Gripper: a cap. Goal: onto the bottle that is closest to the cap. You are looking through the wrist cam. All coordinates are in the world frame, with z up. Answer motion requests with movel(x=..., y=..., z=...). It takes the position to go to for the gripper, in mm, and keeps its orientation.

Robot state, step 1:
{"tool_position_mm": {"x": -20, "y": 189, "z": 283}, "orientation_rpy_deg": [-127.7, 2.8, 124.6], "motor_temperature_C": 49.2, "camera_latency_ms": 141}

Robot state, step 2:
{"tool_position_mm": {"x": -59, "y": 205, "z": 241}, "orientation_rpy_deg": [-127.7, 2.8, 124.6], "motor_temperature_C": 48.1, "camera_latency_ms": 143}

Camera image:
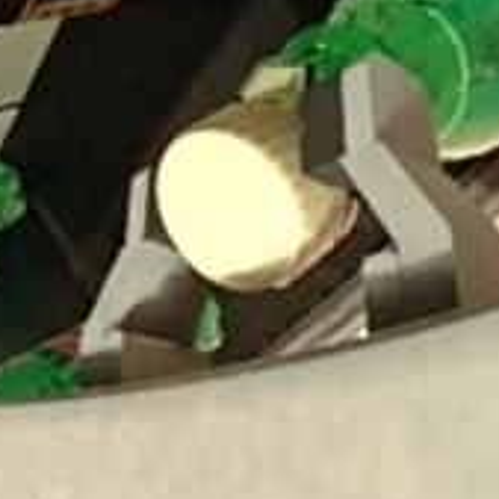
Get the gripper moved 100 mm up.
movel(x=-59, y=205, z=341)

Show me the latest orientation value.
[-127.7, 2.8, 124.6]

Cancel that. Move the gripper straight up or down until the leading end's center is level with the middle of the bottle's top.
movel(x=-59, y=205, z=232)

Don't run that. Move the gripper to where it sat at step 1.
movel(x=-20, y=189, z=283)
